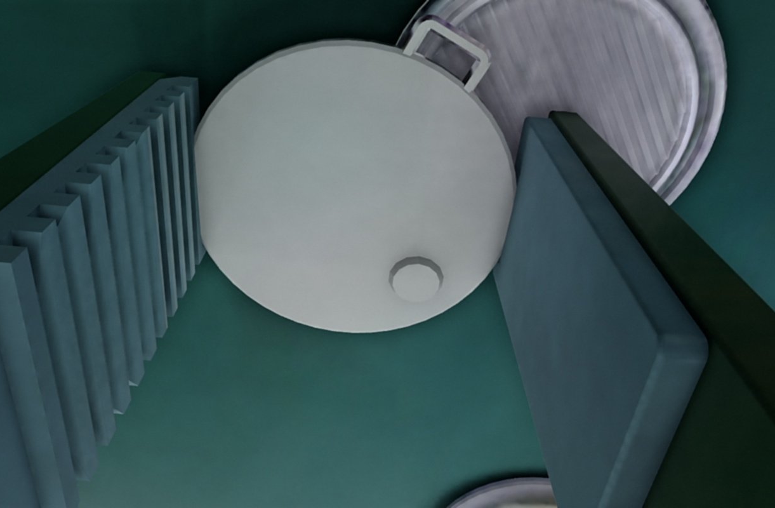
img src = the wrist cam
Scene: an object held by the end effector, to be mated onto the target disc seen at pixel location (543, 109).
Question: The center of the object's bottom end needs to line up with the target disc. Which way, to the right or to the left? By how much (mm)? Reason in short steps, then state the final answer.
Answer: Leading end at [359, 188], target disc at [543, 109]
Gap along the axis ≈ 2.1 mm
Pushed straight on, it lands at [360, 181]
Its miss has a component of 190.8 px to the left
Scale that way ≈ 7.98 px/mm
Offset = 190.8 / 7.98 = 23.9 mm
Answer: Right, 23.9 mm

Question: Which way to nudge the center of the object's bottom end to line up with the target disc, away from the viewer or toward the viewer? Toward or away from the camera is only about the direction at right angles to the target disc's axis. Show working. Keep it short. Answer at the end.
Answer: Leading end at [359, 188], target disc at [543, 109]
Gap along the axis ≈ 2.1 mm
Pushed straight on, it lands at [360, 181]
Its miss has a component of 41.0 px away from the viewer
Scale that way ≈ 7.26 px/mm
Offset = 41.0 / 7.26 = 5.6 mm
Answer: Toward

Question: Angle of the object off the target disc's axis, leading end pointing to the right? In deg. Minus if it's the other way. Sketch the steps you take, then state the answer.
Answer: Leading end at [359, 188]
10 mm back along its center line: [353, 229]
If it were straight, that would be at [354, 229]
The difference has a component of 1.0 px to the left
At about 8.53 px/mm, that's 1.0 / 8.53 = 0.1 mm
Its rear end leans asin(0.1 / 10) = 1° that way, so its leading end points to the right
Answer: 1

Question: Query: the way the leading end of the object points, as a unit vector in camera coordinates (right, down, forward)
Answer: [0.05, -0.55, 0.83]

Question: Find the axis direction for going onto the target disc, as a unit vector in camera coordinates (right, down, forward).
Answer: [0.04, -0.56, 0.83]

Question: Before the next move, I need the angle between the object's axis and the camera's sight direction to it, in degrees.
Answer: 28°

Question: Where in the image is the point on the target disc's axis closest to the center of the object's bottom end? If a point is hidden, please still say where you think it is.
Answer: [546, 116]
